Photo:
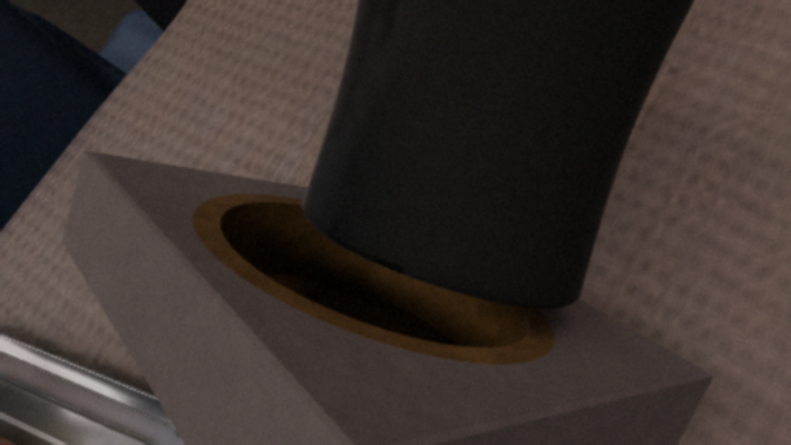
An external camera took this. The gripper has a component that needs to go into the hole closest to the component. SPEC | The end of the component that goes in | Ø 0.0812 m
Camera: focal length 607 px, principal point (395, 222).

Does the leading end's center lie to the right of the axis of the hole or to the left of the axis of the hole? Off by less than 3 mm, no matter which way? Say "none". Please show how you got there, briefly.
Leading end at (437, 250), hole at (379, 263)
Gap along the axis ≈ 4.0 mm
Pushed straight in, it lands at (432, 263)
Its miss has a component of 50.0 px to the right
Scale that way ≈ 3.66 px/mm
Offset = 50.0 / 3.66 = 13.7 mm
Final answer: Right
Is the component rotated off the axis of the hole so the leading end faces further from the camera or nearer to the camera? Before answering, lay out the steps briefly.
If it were straight, the component would be seen about 76° from end-on
It's seen about 78° from end-on
Its back end leans 78 - 76 = 2° further from the camera, so its leading end points nearer to the camera
Final answer: Nearer
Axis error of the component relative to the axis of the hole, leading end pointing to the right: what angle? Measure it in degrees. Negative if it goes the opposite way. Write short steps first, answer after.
Leading end at (437, 250)
50 mm back along its center line: (494, 79)
If it were straight, that would be at (503, 82)
The difference has a component of 8.6 px to the left
At about 3.71 px/mm, that's 8.6 / 3.71 = 2.3 mm
Its back end leans asin(2.3 / 50) = 3° that way, so its leading end points to the right
Final answer: +3
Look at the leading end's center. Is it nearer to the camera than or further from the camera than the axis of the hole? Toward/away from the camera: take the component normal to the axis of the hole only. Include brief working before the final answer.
Leading end at (437, 250), hole at (379, 263)
Gap along the axis ≈ 4.0 mm
Pushed straight in, it lands at (432, 263)
Its miss has a component of 18.6 px further from the camera
Scale that way ≈ 0.99 px/mm
Offset = 18.6 / 0.99 = 18.8 mm
Final answer: Further
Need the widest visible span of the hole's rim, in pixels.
328 px
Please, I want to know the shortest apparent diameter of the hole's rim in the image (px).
97 px
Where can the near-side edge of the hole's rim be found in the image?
(349, 317)
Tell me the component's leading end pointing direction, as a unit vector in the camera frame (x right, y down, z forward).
[-0.30, 0.94, 0.18]
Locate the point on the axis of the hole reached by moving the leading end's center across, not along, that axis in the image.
(384, 249)
